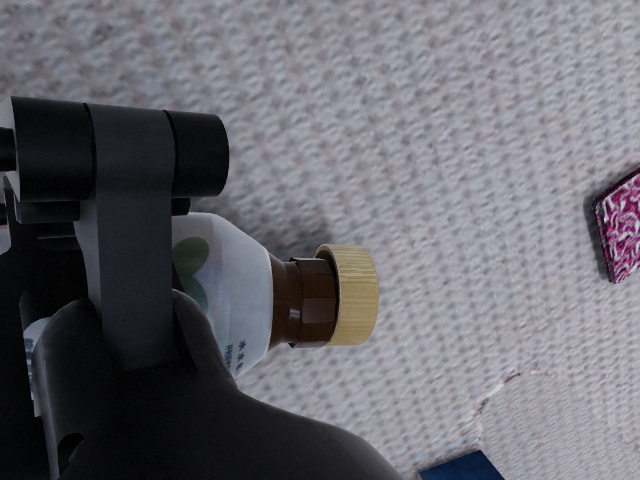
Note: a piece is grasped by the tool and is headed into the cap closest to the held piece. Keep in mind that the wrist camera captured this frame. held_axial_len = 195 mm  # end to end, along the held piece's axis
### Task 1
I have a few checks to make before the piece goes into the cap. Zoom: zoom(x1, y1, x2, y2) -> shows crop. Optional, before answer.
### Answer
zoom(190, 150, 400, 360)
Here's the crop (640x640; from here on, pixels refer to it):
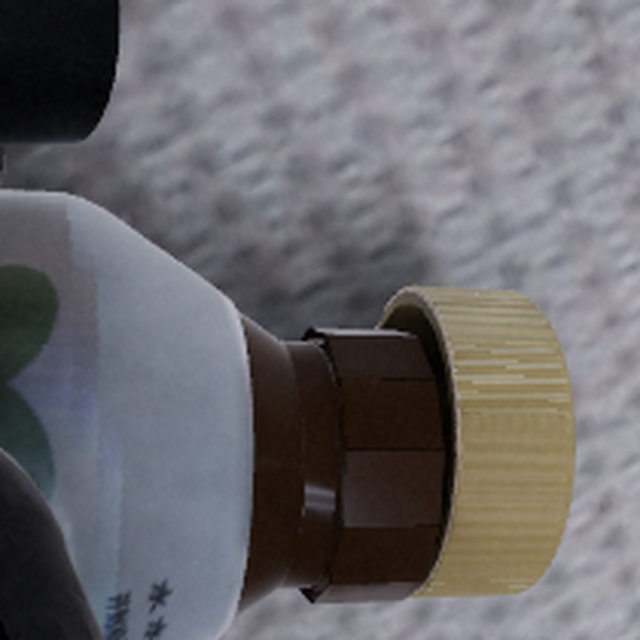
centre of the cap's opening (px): [402, 439]
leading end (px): [399, 463]
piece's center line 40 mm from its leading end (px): [62, 463]
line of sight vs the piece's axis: 72 degrees
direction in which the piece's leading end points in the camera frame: [0.95, 0.04, 0.30]
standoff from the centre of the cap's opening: 1.1 mm
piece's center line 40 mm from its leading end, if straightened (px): [62, 462]
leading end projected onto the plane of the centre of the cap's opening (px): [407, 463]
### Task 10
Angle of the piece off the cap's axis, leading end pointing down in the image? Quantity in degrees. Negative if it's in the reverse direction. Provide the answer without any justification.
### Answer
0
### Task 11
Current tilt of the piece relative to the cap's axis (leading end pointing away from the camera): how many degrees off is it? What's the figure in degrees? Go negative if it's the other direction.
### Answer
-1
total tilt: 1 degree
